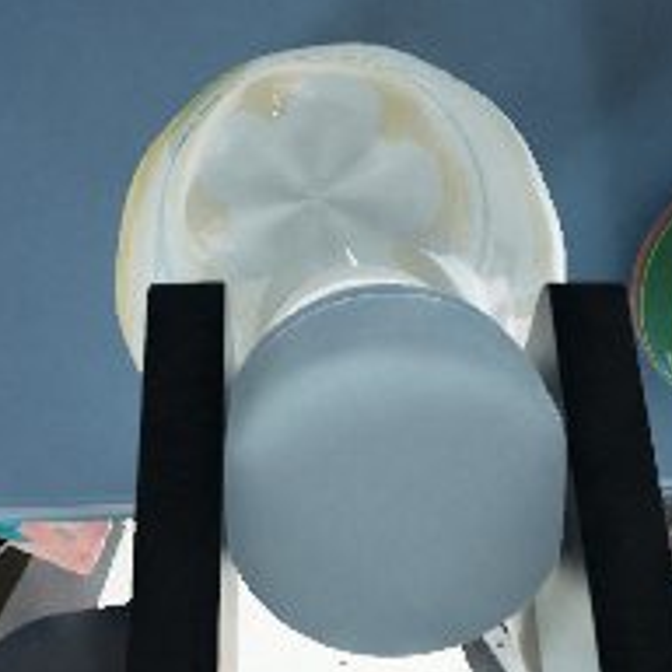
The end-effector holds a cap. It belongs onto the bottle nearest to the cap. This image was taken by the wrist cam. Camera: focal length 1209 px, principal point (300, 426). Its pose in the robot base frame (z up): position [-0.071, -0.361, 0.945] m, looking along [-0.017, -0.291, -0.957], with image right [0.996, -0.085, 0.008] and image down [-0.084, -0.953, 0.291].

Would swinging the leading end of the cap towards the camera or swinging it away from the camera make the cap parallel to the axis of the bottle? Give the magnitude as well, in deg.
Away, 5 degrees

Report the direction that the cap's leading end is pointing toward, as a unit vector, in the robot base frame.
[-0.01, 0.09, -1.00]

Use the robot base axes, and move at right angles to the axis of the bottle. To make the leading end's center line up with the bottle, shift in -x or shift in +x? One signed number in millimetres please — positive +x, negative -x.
-1

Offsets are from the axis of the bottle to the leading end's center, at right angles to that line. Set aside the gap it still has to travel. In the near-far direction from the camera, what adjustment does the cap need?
Move it nearer the camera.

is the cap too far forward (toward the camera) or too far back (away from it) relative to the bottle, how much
too far back, 3 mm

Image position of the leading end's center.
(383, 439)

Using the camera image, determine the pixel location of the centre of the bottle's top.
(371, 397)

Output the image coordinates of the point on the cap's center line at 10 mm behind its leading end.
(393, 485)

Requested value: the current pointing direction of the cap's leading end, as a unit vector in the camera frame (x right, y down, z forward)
[-0.02, -0.38, 0.93]

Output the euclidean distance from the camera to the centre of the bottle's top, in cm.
11.5 cm

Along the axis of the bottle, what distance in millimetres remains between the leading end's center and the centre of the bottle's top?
5 mm

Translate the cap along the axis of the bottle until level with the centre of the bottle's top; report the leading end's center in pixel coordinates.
(379, 425)

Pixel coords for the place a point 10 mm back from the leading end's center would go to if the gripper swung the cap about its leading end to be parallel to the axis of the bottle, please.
(392, 475)
